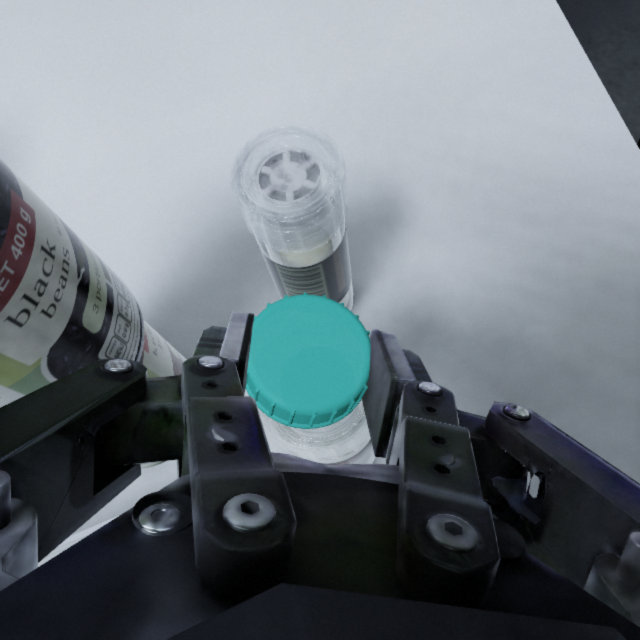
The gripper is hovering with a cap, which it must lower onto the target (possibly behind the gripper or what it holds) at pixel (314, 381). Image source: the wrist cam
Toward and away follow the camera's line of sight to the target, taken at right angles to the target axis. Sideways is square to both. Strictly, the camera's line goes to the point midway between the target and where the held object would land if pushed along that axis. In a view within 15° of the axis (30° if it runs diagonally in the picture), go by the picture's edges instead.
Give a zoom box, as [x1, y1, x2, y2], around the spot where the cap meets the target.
[130, 220, 420, 510]
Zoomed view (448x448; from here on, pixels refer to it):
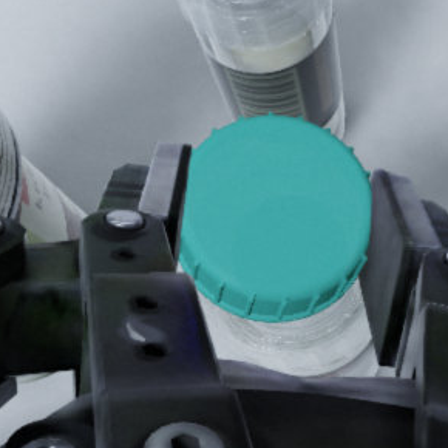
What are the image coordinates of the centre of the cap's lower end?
(271, 223)
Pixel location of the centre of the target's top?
(284, 249)
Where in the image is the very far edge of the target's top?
(245, 159)
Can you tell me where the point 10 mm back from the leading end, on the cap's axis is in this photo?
(277, 203)
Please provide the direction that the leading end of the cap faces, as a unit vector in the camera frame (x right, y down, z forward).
[-0.14, 0.44, 0.89]
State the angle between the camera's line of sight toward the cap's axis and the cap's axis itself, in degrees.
22.3
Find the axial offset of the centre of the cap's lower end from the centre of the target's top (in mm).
19
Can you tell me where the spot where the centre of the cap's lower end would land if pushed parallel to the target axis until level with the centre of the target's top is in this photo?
(282, 248)
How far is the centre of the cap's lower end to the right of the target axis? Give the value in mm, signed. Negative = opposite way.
0
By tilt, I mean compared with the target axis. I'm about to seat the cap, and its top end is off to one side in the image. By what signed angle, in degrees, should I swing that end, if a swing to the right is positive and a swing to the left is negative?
-14.3°
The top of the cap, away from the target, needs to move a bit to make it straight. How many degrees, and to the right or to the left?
14.3° to the left
